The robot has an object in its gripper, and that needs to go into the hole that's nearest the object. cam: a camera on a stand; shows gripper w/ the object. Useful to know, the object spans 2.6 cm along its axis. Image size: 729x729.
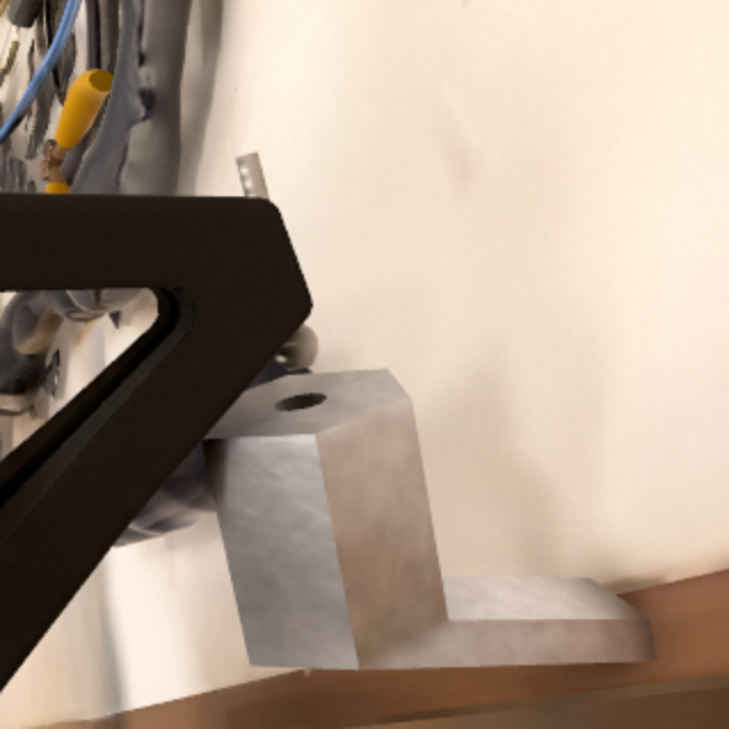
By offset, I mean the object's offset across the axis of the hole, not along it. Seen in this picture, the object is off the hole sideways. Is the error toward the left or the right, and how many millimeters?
Toward the right, 0.8 mm
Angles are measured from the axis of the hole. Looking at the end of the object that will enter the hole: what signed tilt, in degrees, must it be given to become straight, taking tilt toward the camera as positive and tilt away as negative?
-5°
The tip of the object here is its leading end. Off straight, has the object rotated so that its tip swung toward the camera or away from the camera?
Toward the camera
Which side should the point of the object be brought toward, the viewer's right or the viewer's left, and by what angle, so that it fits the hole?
The viewer's left, 3°
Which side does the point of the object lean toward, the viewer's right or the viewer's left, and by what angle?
The viewer's right, 3°
